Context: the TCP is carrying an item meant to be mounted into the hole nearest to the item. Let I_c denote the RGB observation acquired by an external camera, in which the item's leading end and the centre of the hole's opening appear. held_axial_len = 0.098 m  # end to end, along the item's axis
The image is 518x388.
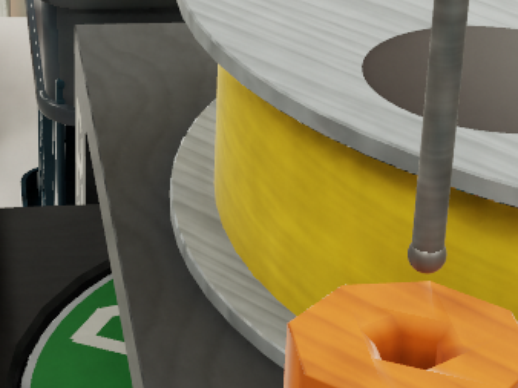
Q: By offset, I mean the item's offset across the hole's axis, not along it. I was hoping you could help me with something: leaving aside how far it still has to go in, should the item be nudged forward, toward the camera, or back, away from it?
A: forward

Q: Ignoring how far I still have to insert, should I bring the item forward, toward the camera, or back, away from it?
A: I should bring it forward.

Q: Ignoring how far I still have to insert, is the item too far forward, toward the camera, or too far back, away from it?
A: It's too far back.
